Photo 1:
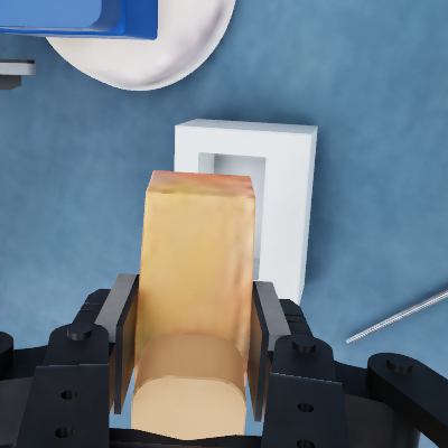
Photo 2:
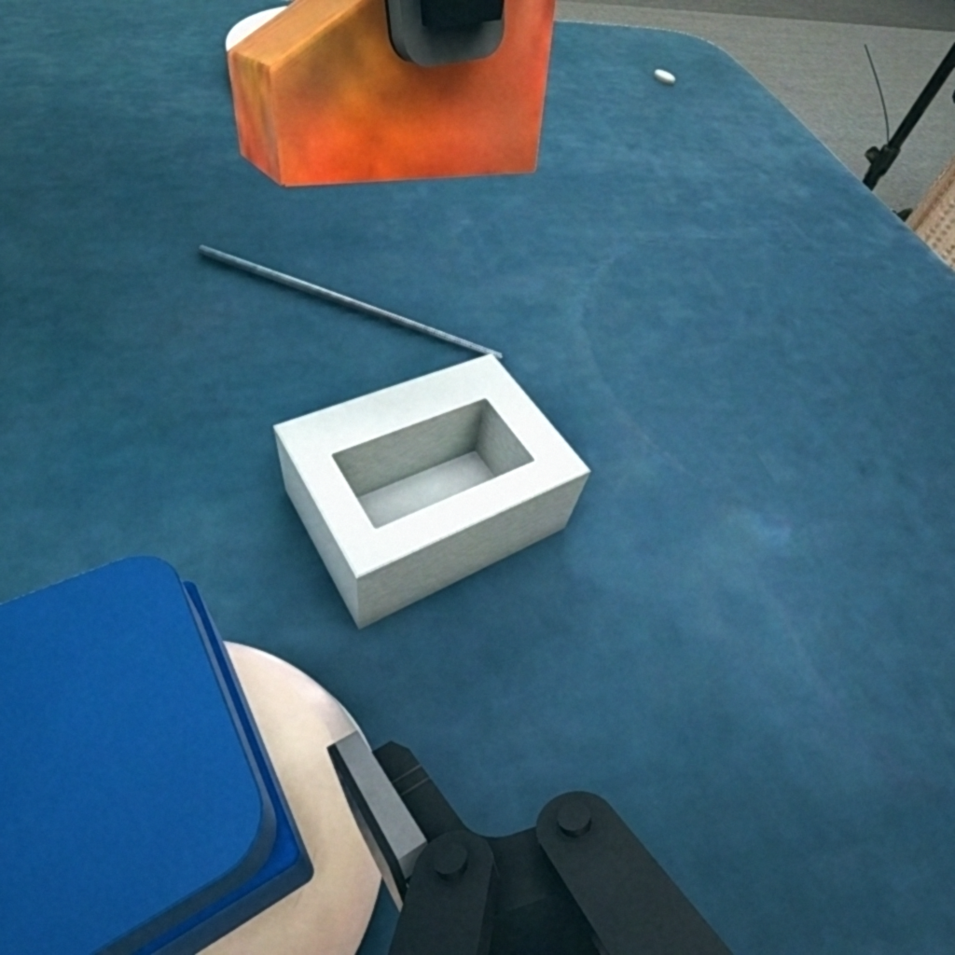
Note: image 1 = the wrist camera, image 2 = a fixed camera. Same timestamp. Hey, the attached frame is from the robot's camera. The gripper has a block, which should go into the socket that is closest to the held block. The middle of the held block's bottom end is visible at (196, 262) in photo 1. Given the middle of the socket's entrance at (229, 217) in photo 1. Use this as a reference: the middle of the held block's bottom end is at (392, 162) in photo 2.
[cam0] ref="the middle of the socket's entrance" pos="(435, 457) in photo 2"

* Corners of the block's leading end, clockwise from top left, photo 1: (152, 170), (251, 175), (235, 344), (148, 339)
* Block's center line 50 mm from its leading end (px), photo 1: (191, 354)
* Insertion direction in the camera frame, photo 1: [0.26, -0.24, 0.93]
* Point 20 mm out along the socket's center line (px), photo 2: (440, 421)
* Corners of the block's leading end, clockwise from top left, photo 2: (239, 153), (471, 145), (536, 172), (281, 186)
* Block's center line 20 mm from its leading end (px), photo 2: (391, 61)
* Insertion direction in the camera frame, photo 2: [-0.13, 0.59, 0.80]
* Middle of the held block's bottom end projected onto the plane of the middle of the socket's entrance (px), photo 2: (385, 446)
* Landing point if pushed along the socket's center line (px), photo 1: (254, 193)
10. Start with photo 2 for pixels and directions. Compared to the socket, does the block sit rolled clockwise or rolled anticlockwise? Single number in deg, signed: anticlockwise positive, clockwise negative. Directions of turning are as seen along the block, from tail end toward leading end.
-2
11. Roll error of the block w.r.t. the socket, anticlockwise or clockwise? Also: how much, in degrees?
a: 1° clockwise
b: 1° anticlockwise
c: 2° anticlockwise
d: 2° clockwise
d
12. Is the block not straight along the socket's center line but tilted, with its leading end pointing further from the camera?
No
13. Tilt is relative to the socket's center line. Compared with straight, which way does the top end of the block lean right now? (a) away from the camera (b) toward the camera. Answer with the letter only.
a
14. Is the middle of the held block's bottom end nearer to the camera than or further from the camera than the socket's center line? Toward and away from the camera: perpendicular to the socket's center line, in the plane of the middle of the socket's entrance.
Further
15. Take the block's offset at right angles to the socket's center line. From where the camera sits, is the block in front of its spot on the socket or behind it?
behind
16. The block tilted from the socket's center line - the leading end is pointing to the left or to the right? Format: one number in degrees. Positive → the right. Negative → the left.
3
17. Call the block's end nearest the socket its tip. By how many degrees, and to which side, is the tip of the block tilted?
3° to the right
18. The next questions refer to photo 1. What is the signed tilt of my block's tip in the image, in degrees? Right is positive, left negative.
-15°
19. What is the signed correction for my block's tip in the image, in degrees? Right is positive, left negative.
15°
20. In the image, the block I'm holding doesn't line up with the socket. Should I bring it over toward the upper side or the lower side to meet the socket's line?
lower
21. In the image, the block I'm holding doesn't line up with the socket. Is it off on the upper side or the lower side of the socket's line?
upper
